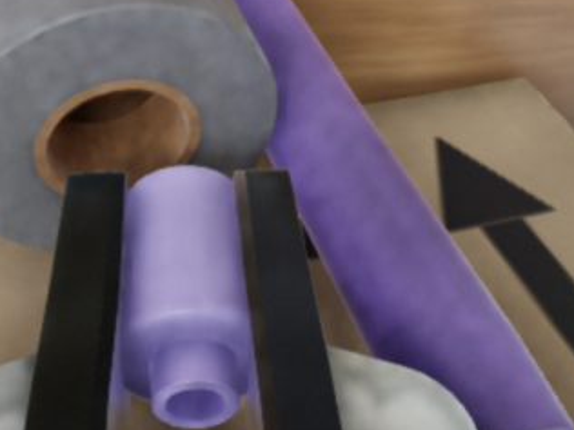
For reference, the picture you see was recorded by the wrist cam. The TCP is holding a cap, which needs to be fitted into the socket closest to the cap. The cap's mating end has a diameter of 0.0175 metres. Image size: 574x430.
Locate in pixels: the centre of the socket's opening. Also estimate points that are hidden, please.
(119, 144)
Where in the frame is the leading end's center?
(184, 207)
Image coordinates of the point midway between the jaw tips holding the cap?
(181, 229)
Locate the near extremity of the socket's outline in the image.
(102, 93)
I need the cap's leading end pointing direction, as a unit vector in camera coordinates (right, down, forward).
[-0.03, -0.58, 0.81]
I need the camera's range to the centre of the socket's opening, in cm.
11.3 cm
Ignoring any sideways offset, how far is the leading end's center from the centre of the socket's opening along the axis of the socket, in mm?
16.2 mm
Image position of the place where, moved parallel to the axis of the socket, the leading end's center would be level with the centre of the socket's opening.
(154, 120)
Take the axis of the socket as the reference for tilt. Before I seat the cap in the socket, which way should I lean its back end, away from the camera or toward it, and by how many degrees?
Away from the camera, by 5 degrees.
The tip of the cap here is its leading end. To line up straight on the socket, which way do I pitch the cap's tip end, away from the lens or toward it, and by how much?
Toward the lens, 5°
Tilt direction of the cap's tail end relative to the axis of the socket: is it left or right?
left
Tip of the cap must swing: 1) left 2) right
1
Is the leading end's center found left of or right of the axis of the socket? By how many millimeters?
right, 5.8 mm
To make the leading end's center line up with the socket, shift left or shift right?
left
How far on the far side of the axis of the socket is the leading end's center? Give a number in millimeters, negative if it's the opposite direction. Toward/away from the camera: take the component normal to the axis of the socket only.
-2.6
